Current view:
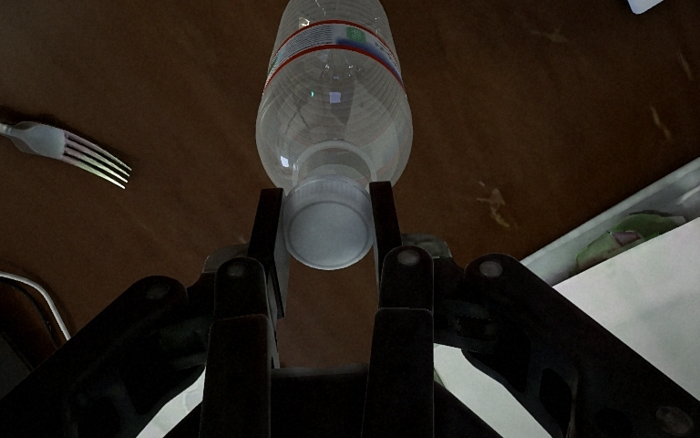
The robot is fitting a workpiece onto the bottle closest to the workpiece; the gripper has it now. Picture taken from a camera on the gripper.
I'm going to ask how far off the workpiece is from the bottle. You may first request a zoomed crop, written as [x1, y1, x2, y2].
[250, 110, 410, 270]
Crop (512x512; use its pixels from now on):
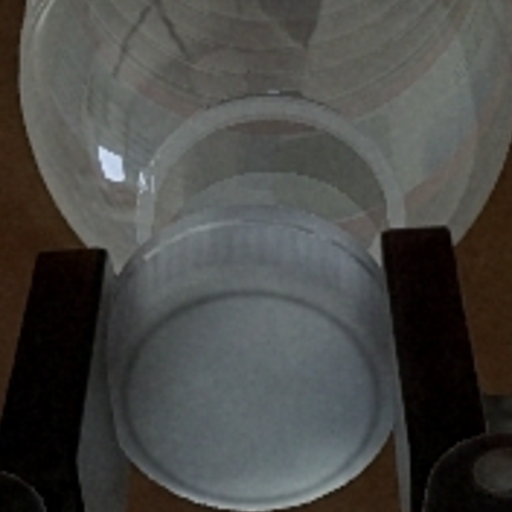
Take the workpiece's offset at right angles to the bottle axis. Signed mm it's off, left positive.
2 mm
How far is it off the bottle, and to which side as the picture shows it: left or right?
2 mm to the left
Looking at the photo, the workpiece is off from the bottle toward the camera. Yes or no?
Yes
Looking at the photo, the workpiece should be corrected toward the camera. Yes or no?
No
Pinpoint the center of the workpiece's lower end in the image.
(252, 330)
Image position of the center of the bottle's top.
(270, 275)
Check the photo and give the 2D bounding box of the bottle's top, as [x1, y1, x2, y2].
[152, 170, 388, 372]
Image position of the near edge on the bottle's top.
(272, 169)
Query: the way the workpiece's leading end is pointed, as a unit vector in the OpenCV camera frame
[-0.02, -0.56, 0.83]
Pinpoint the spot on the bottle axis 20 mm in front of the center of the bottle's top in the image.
(270, 385)
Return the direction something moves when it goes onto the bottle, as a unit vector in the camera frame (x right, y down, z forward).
[-0.02, -0.56, 0.83]
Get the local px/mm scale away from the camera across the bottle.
8.2
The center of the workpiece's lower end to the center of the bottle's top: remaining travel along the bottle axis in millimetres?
14 mm
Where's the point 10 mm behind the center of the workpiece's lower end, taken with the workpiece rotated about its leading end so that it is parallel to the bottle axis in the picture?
(251, 390)
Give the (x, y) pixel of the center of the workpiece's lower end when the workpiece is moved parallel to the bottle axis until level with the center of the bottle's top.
(253, 258)
